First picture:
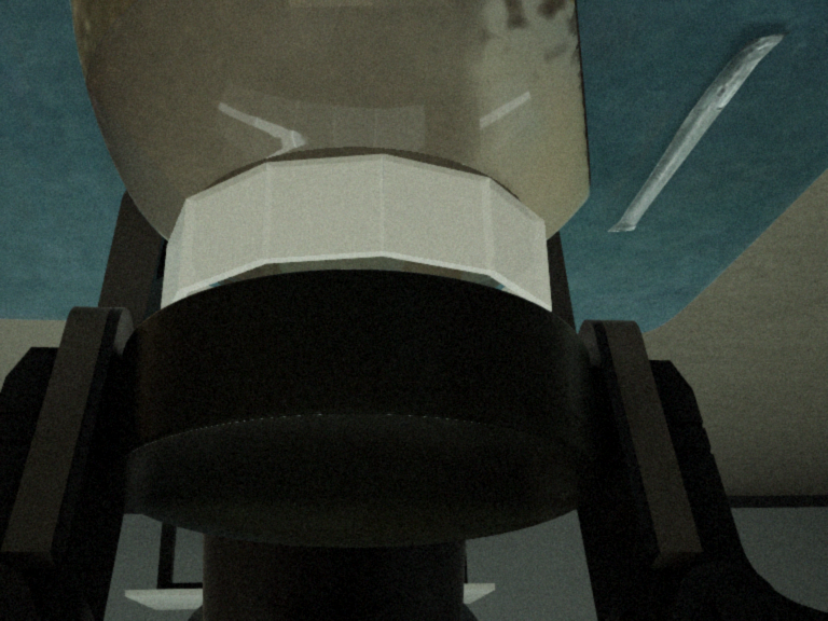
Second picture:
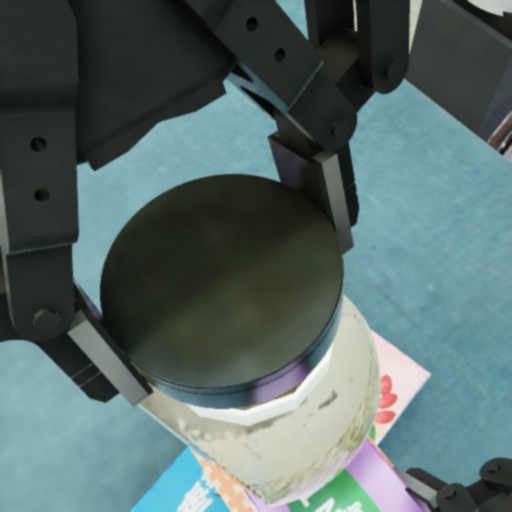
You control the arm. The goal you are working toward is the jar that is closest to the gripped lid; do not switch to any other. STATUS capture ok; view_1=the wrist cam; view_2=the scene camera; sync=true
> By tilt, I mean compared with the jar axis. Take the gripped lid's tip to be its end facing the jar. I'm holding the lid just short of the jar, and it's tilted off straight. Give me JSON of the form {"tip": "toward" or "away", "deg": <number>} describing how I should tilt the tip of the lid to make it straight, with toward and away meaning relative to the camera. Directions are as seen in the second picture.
{"tip": "away", "deg": 3}
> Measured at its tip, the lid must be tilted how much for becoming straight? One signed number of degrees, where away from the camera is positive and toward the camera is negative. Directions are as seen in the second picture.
+3°
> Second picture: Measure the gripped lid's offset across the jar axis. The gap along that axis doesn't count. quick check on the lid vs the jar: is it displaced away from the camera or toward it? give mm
away from the camera, 3.3 mm
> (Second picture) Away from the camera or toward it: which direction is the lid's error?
Away from the camera.
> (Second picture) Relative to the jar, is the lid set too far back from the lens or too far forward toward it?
Too far back from the lens, 3.3 mm.
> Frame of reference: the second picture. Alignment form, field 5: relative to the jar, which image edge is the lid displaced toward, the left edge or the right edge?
Left edge
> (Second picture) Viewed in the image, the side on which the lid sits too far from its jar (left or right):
Left
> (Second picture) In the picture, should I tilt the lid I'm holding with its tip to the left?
Yes
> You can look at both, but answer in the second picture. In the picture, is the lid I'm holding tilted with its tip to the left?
No
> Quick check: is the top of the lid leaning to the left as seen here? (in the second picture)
Yes.
